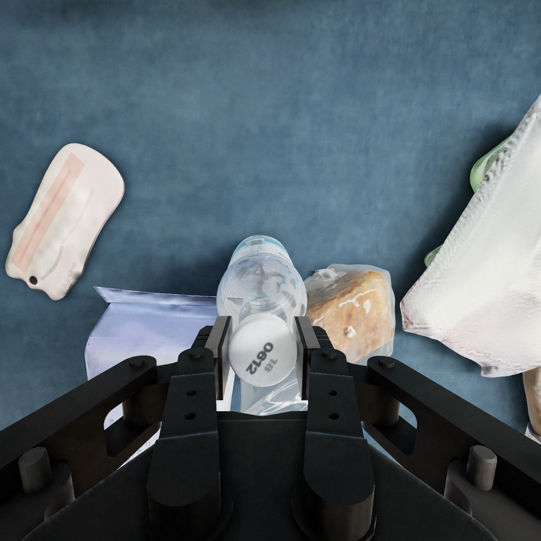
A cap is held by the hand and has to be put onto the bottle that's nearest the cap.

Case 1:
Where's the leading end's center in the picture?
(262, 343)
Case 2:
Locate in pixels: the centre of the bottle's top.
(263, 331)
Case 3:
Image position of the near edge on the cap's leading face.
(261, 312)
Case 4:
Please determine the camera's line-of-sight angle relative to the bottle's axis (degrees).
25°
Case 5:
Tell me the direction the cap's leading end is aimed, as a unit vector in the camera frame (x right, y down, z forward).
[-0.03, -0.05, 1.00]
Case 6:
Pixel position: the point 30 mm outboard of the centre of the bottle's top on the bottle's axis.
(264, 363)
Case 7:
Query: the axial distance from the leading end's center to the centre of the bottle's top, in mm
6 mm
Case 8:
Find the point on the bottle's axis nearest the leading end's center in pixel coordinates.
(263, 336)
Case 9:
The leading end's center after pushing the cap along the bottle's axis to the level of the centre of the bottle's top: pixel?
(262, 338)
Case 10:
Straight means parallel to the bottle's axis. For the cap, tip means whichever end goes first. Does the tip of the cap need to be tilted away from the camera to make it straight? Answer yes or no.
no
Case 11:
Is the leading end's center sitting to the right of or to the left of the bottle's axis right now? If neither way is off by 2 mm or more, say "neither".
neither
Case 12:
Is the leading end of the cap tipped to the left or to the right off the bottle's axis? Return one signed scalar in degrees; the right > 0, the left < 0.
0
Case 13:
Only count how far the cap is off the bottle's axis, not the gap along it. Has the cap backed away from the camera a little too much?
Yes
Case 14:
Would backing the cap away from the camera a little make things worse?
Yes
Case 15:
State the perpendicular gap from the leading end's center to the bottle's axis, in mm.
3 mm
